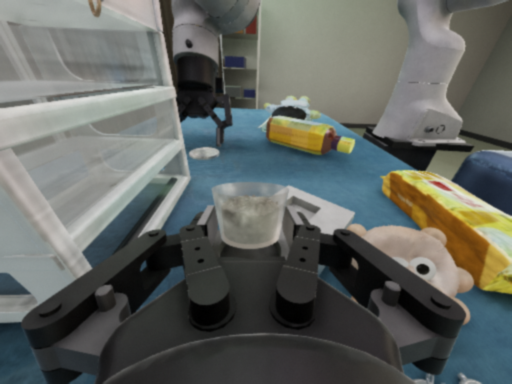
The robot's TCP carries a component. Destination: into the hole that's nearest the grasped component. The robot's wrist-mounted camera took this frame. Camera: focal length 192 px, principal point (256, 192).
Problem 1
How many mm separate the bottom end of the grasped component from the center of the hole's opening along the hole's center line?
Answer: 8.3 mm
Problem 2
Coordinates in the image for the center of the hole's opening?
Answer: (250, 248)
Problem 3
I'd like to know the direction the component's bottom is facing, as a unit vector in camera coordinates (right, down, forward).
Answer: [-0.01, 0.98, 0.21]
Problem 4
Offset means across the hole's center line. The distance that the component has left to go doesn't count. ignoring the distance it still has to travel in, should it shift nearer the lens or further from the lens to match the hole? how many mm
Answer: nearer the lens, 6.2 mm
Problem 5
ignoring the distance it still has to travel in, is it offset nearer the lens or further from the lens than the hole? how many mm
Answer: further from the lens, 6.2 mm
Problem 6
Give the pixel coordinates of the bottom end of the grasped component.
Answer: (250, 236)
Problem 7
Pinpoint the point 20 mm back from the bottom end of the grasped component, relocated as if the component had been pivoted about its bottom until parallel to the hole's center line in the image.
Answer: (250, 217)
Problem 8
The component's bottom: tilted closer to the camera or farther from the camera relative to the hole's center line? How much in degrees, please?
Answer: 19.7° closer
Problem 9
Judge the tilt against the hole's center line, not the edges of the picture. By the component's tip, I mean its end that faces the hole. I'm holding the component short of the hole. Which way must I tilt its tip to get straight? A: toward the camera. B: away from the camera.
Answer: B
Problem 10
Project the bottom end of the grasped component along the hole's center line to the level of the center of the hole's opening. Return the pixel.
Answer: (250, 243)
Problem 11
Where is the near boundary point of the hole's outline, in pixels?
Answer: (249, 276)
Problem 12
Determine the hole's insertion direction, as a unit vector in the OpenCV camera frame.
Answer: [-0.03, 0.85, 0.52]
